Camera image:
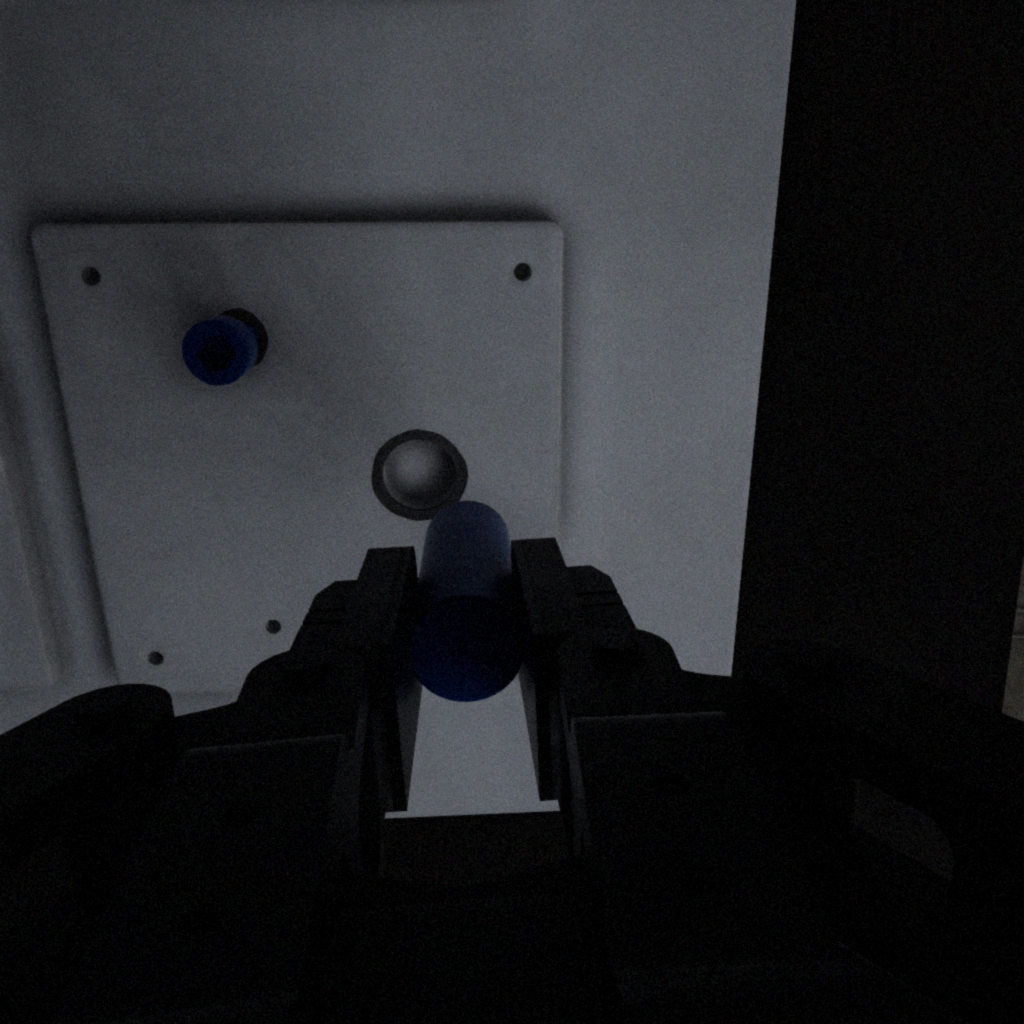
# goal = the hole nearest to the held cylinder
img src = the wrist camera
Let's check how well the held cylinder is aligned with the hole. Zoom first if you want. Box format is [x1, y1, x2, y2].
[290, 330, 710, 750]
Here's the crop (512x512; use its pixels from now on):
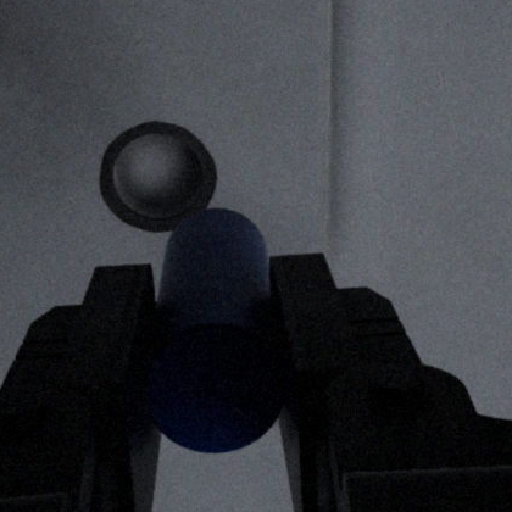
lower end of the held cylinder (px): (216, 256)
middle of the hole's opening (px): (158, 177)
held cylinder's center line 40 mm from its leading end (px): (214, 358)
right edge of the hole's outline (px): (203, 180)
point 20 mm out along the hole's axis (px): (152, 212)
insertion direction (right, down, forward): [-0.06, -0.34, 0.94]
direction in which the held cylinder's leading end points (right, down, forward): [-0.05, -0.28, 0.96]
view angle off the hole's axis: 17.5°
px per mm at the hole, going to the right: 5.3
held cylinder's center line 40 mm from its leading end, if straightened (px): (218, 377)
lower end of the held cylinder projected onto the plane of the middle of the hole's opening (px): (215, 191)
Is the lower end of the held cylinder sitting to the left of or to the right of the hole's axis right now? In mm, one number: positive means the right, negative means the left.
+10.9
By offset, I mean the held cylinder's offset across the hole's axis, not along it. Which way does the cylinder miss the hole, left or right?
right
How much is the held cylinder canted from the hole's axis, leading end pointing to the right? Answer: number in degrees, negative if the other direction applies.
+0.9
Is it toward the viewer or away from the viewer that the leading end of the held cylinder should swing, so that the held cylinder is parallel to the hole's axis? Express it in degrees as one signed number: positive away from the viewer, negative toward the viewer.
-3.5
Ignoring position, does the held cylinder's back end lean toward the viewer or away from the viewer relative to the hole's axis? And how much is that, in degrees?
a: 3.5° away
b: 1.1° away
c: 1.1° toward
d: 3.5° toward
d
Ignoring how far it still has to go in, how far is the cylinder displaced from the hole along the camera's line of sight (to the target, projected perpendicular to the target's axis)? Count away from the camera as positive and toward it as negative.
+1.8 mm
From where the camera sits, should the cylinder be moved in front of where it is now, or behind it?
in front
